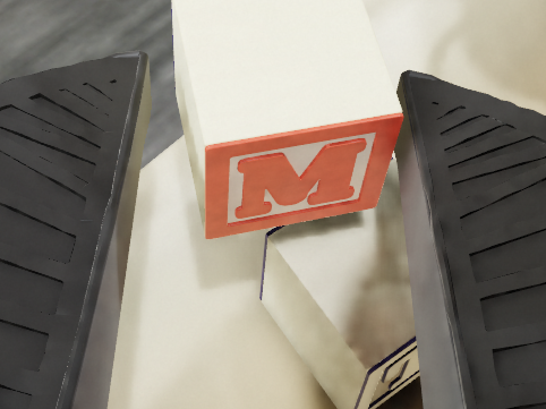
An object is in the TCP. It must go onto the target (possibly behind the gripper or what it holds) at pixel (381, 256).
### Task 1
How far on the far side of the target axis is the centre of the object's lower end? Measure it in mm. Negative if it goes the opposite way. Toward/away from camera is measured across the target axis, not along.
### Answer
10

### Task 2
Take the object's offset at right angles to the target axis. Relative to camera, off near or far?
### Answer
Far

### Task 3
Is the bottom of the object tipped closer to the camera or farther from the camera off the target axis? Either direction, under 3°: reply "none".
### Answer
none

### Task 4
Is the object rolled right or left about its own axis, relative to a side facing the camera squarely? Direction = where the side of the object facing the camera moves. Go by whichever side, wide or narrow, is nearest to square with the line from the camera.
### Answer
Right

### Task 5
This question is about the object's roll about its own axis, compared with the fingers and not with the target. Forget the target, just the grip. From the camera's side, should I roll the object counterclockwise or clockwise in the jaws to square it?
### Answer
clockwise

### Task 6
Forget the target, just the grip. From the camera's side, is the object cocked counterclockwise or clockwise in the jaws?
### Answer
counterclockwise

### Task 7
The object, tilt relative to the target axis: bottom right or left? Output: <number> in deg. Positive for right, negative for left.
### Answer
-1

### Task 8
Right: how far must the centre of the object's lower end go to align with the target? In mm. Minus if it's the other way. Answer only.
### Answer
22

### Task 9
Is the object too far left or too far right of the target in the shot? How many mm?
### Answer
Left, 22 mm

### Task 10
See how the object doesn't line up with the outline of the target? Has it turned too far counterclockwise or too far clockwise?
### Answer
clockwise

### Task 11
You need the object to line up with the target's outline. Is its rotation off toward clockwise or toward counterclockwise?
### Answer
It's off toward clockwise.
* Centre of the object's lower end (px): (272, 146)
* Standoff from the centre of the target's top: 12 mm
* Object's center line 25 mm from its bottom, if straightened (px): (279, 61)
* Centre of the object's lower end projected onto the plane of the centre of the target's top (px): (269, 180)
